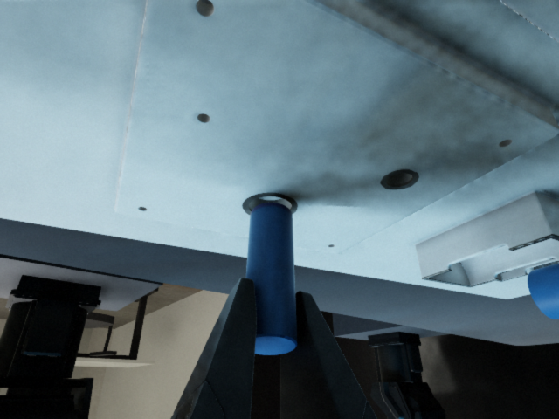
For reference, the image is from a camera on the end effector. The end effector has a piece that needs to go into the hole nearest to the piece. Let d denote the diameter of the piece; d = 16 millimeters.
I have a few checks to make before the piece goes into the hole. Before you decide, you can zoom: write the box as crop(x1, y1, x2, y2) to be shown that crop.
crop(160, 110, 420, 370)
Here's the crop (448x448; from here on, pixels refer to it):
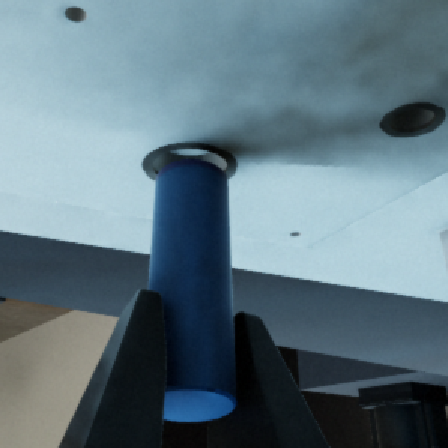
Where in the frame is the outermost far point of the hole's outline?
(189, 184)
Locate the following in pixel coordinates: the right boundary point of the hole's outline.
(227, 167)
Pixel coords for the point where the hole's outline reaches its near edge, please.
(190, 148)
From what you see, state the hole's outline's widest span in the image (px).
74
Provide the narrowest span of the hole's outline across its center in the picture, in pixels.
35
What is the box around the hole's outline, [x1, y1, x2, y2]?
[152, 148, 226, 184]
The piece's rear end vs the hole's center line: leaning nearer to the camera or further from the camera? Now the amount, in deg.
13 deg nearer
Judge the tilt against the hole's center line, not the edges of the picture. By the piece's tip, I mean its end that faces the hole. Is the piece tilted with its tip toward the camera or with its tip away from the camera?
It's tilted 13° with its tip away from the camera.
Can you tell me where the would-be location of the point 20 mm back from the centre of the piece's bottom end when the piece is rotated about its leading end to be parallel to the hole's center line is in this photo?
(191, 268)
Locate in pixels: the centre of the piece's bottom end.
(191, 181)
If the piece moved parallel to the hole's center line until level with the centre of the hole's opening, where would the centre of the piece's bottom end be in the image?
(191, 161)
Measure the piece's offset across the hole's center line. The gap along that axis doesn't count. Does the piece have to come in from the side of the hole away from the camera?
No
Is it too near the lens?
Yes
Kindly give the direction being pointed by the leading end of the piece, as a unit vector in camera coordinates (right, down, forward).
[0.00, -0.75, 0.66]
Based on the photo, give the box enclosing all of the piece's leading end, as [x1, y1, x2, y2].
[155, 157, 228, 204]
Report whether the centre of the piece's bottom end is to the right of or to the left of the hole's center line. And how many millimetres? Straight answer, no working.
0 mm
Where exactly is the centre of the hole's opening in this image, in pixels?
(189, 167)
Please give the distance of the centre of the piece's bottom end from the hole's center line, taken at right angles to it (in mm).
3
